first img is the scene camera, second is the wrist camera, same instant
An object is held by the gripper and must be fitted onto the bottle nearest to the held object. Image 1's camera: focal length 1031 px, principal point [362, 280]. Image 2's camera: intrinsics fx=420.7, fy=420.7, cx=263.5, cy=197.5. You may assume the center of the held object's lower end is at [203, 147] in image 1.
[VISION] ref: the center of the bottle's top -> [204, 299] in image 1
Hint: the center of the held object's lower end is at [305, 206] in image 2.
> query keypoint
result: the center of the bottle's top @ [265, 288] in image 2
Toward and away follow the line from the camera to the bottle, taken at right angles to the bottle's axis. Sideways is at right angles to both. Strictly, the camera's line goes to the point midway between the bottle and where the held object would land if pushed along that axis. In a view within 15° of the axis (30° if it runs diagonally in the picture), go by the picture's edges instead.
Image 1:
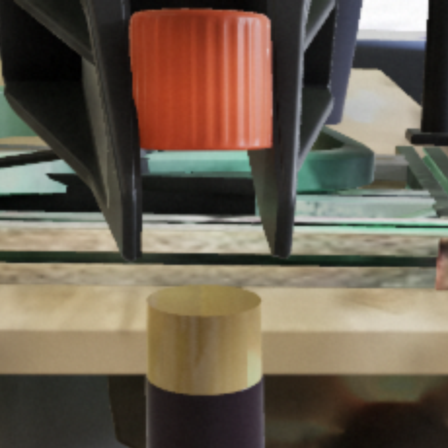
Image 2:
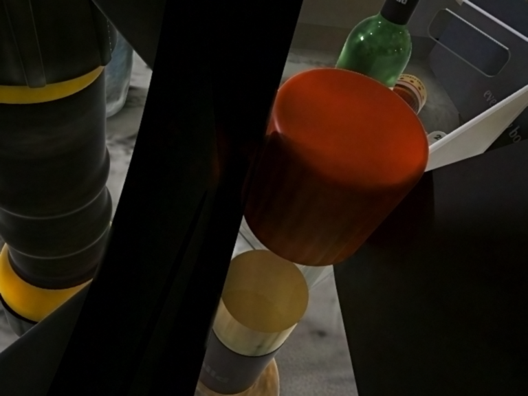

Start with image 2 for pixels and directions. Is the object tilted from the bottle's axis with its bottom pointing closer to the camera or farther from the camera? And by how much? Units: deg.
5° farther

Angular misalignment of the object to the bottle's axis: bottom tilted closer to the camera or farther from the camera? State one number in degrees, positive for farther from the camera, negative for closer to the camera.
5

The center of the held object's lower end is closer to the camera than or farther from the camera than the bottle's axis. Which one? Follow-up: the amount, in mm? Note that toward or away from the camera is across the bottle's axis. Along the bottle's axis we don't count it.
2.4 mm farther
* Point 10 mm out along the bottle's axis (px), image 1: [204, 245]
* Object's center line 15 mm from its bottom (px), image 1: [201, 57]
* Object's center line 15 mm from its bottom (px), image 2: [336, 153]
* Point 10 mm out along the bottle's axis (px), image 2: [276, 266]
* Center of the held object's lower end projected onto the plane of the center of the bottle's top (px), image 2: [267, 279]
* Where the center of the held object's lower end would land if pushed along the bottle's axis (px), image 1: [203, 302]

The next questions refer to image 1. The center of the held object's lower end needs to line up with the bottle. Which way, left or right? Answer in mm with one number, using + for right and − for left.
0.1
